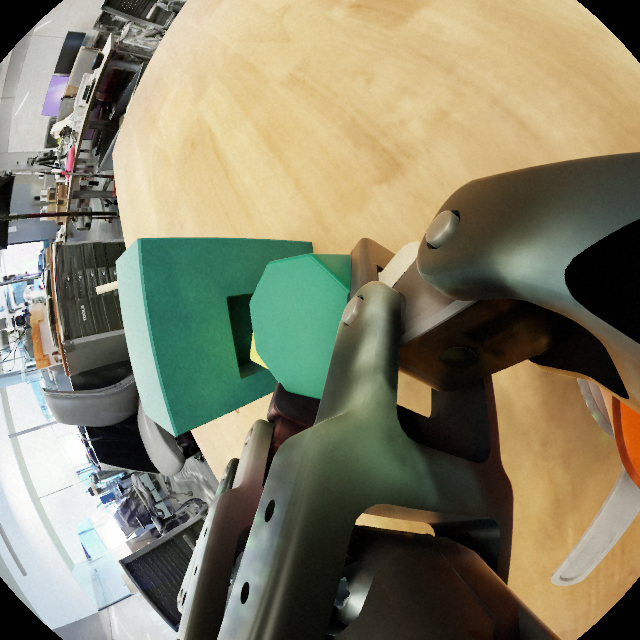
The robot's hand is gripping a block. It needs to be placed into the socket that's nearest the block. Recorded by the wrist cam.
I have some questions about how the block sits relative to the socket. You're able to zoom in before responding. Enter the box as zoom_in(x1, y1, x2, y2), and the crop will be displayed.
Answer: zoom_in(50, 120, 380, 450)
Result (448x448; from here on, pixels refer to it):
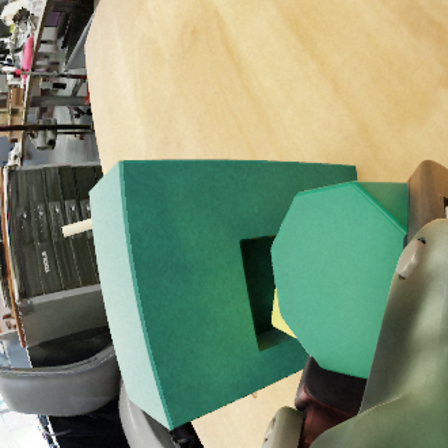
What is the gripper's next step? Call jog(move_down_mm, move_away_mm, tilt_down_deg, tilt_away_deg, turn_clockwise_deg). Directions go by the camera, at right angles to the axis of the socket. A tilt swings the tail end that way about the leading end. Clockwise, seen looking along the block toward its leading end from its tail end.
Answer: jog(4.6, 20.4, -2, 2, 0)
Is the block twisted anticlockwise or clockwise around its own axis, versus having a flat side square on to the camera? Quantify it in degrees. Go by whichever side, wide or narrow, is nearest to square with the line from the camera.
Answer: 9° anticlockwise
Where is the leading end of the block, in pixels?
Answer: (330, 268)
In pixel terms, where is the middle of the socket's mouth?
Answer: (290, 285)
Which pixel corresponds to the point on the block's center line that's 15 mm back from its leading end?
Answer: (377, 268)
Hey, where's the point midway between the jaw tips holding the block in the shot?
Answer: (407, 252)
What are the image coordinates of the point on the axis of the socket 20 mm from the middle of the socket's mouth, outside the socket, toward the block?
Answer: (330, 284)
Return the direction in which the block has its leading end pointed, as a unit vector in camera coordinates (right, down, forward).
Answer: [-0.78, 0.00, 0.63]
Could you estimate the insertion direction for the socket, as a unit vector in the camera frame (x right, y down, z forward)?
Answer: [-0.79, 0.04, 0.61]
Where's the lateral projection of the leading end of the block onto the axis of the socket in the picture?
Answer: (377, 283)
